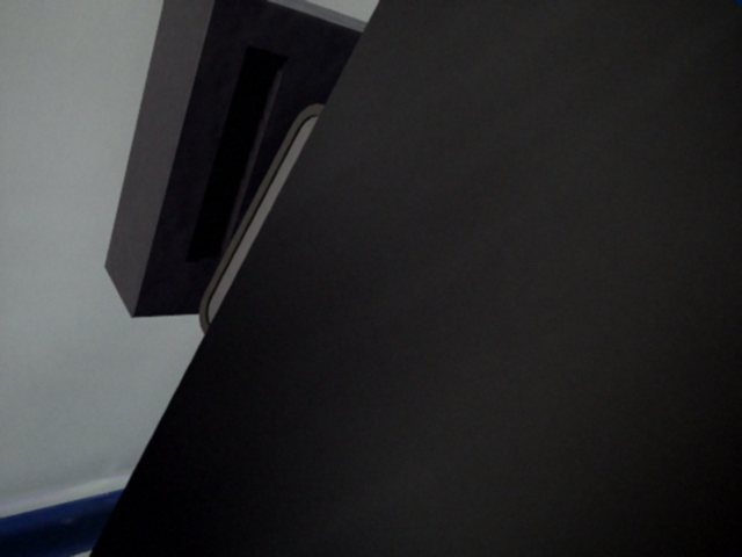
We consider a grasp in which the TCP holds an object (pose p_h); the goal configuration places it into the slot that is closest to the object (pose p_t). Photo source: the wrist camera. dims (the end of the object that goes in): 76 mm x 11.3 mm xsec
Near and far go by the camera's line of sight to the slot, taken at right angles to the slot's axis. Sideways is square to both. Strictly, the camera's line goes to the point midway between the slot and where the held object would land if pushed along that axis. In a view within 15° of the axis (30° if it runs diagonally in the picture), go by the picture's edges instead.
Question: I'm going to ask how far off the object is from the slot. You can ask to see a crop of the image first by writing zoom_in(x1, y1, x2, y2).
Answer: zoom_in(50, 0, 460, 410)
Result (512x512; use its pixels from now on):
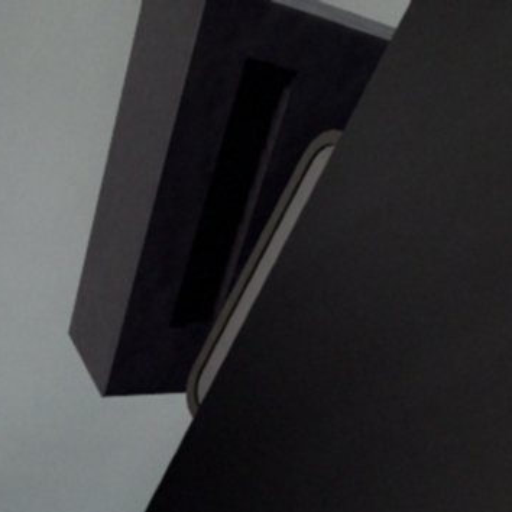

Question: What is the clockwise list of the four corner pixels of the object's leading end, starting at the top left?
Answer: (312, 135), (346, 154), (221, 389), (184, 382)

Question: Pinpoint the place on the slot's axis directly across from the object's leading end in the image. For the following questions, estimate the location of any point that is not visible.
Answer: (288, 270)

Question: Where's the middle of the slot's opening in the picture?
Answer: (229, 206)

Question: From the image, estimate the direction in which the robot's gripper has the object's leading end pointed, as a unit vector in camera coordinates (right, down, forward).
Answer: [-0.60, -0.51, 0.62]

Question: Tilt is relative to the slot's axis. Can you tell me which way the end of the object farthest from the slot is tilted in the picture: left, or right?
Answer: Right

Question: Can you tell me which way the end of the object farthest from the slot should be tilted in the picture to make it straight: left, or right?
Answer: Left

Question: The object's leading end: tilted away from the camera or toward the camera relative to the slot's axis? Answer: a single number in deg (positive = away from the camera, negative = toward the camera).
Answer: 1

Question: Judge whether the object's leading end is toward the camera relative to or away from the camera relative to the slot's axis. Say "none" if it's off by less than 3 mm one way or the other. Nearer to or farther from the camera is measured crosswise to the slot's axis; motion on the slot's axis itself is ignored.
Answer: toward

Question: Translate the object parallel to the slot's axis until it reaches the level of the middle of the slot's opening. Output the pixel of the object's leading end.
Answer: (206, 204)

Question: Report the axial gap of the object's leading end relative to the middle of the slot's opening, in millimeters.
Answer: 35.1 mm

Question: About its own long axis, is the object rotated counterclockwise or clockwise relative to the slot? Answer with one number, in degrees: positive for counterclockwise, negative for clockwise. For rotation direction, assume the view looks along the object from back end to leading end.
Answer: -14

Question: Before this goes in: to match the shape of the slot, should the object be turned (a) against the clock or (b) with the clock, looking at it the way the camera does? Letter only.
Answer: a

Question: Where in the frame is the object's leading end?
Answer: (264, 270)
